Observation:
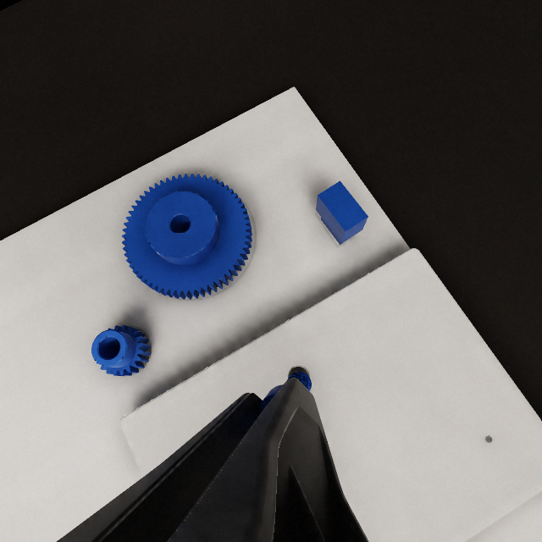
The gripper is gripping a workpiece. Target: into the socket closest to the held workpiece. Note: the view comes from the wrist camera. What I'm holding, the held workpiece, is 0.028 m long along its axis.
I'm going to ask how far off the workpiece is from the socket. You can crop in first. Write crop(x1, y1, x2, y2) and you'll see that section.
crop(260, 340, 360, 440)
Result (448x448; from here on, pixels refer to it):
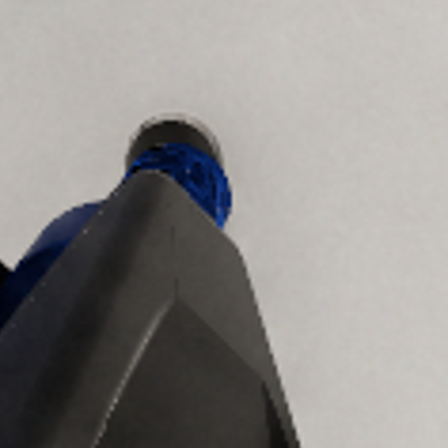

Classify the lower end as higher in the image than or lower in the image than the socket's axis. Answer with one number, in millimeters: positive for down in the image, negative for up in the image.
3.3

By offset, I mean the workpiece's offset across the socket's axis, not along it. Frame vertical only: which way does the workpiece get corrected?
Toward the top
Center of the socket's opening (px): (173, 161)
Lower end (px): (178, 194)
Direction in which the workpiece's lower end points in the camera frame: [0.25, -0.07, 0.96]
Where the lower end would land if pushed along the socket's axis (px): (173, 198)
